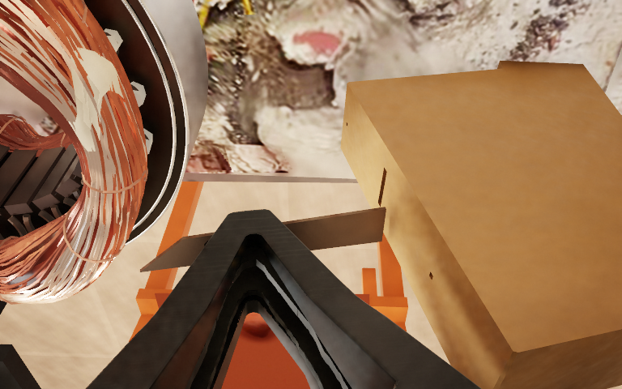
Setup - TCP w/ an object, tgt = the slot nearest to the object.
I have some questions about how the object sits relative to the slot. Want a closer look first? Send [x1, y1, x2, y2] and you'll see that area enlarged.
[250, 130, 430, 310]
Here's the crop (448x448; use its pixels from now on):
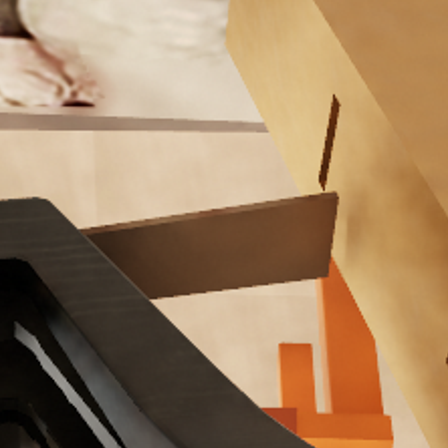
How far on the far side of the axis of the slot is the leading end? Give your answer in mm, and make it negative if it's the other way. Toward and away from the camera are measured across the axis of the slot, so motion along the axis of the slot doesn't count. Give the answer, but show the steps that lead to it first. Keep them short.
Leading end at (332, 235), slot at (328, 144)
Gap along the axis ≈ 2.5 mm
Pushed straight in, it lands at (353, 232)
Its miss has a component of 11.1 px toward the camera
Scale that way ≈ 3.21 px/mm
Offset = 11.1 / 3.21 = 3.5 mm
=> -3.5
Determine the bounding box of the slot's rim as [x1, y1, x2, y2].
[318, 92, 340, 192]
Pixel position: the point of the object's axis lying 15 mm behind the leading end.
(200, 254)
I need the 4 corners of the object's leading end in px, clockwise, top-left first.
(336, 190), (339, 196), (328, 277), (325, 271)
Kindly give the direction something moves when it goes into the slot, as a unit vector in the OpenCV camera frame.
[0.97, -0.13, 0.22]
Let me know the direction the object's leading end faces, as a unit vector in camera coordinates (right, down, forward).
[0.97, -0.13, 0.19]
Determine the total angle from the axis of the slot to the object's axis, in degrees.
2°
